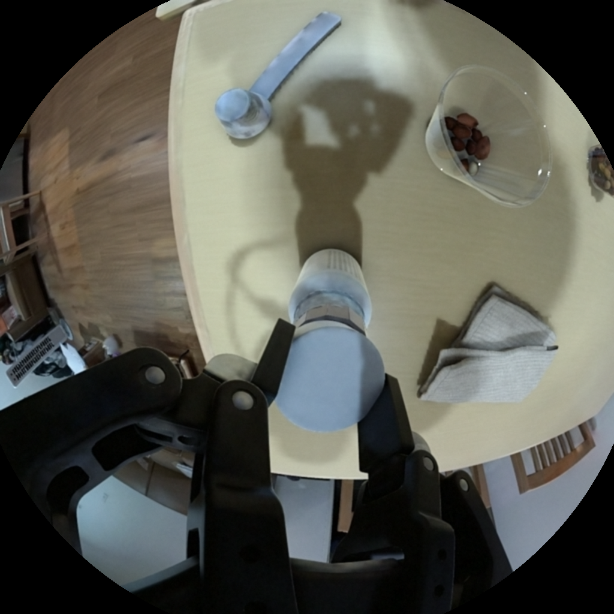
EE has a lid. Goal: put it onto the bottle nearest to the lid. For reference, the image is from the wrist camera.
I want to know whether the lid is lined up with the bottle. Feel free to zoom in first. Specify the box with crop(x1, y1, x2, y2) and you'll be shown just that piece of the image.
crop(230, 280, 400, 450)
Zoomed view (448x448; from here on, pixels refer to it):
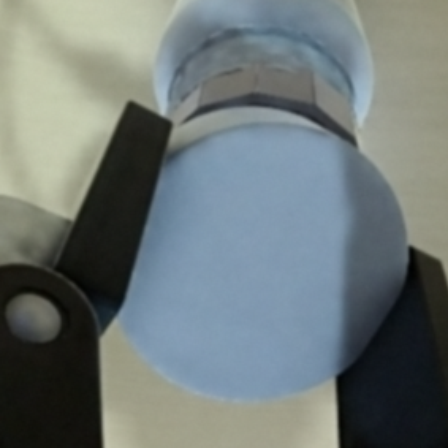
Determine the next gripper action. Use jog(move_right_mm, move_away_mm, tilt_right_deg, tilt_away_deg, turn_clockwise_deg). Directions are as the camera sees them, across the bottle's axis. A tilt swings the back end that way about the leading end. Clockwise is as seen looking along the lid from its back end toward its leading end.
jog(1.8, -2.4, -11, 25, 0)
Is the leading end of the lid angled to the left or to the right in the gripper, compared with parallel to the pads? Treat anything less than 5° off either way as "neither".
neither
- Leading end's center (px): [246, 238]
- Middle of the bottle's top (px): [260, 185]
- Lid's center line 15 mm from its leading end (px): [263, 271]
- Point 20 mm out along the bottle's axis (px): [256, 266]
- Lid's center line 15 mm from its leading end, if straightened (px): [240, 306]
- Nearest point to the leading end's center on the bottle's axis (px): [258, 228]
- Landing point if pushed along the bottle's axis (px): [249, 195]
